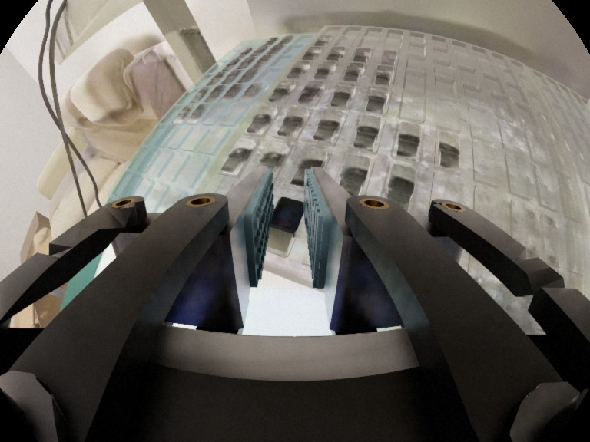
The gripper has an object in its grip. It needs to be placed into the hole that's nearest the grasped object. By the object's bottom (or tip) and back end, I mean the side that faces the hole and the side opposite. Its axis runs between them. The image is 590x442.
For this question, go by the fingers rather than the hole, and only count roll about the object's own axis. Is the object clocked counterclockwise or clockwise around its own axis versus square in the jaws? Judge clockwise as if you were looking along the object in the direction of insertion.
clockwise
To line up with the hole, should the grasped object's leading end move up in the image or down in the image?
up
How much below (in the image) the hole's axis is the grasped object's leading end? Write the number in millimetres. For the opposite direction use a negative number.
5.5
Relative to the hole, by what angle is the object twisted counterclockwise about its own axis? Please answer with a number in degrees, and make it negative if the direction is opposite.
6
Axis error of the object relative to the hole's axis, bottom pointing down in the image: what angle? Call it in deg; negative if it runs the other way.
6
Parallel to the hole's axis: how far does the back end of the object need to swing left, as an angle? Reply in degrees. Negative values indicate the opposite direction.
14
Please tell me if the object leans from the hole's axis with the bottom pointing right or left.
left
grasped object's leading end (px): (284, 228)
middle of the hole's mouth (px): (282, 223)
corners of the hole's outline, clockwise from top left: (280, 192), (311, 200), (286, 258), (254, 246)
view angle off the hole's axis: 30 degrees
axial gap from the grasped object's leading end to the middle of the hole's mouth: 4.9 mm
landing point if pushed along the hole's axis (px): (287, 232)
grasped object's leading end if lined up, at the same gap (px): (280, 219)
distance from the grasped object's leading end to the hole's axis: 6.0 mm
